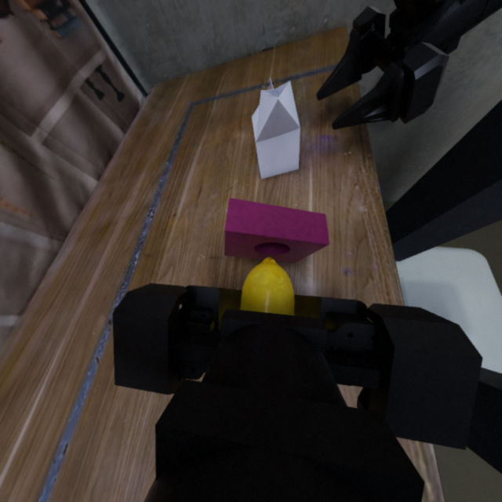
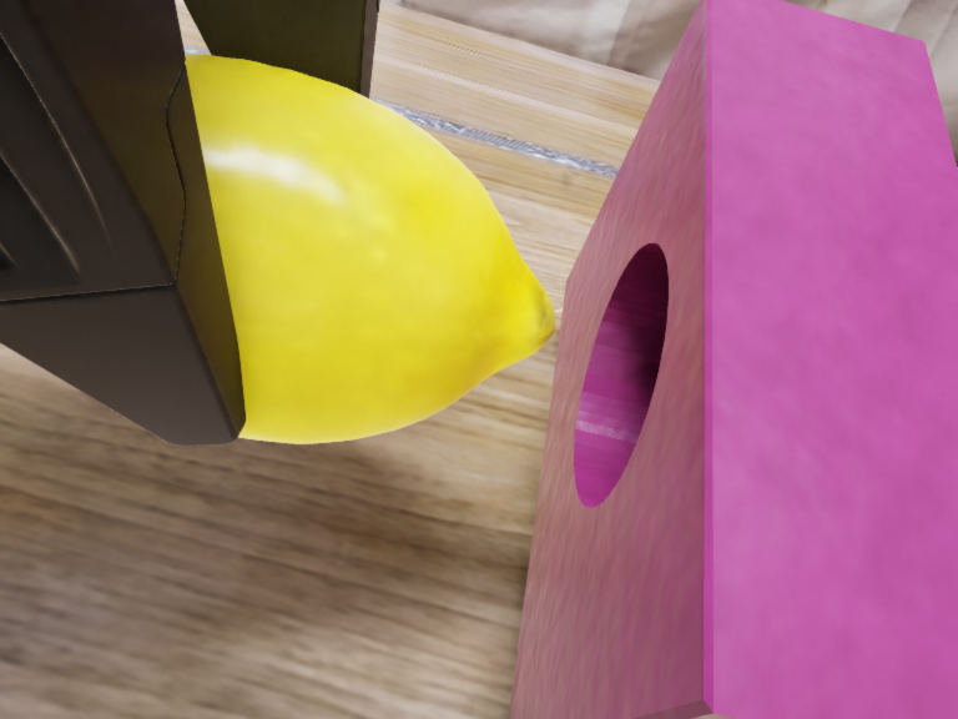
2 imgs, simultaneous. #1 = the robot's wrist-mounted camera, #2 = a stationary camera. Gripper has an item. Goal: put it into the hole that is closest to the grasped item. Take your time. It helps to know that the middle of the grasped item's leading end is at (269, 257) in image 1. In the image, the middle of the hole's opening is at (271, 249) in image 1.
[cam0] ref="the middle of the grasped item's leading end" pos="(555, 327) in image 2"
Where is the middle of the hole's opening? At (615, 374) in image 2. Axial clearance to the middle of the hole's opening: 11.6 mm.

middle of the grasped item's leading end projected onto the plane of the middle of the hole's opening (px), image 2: (623, 344)
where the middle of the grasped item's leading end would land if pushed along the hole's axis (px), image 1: (269, 248)
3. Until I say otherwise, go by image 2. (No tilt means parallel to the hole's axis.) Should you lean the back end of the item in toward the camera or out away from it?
toward
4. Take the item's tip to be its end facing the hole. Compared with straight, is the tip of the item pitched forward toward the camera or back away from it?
The tip is pitched forward toward the camera.
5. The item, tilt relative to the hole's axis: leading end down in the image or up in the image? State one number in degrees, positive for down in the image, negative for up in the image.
0
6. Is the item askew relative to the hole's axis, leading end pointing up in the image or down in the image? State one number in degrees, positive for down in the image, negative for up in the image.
0
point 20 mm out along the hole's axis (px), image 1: (271, 264)
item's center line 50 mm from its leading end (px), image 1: (267, 300)
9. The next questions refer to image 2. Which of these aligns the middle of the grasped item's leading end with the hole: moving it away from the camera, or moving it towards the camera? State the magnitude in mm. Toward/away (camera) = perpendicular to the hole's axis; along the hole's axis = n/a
away, 0.3 mm
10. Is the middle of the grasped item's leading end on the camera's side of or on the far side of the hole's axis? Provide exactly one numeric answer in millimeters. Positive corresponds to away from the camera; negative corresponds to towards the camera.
-0.3
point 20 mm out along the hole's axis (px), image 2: (498, 345)
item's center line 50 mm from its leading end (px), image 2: (254, 255)
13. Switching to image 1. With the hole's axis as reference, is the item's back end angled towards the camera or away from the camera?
away
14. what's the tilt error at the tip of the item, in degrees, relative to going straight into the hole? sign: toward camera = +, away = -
+2°
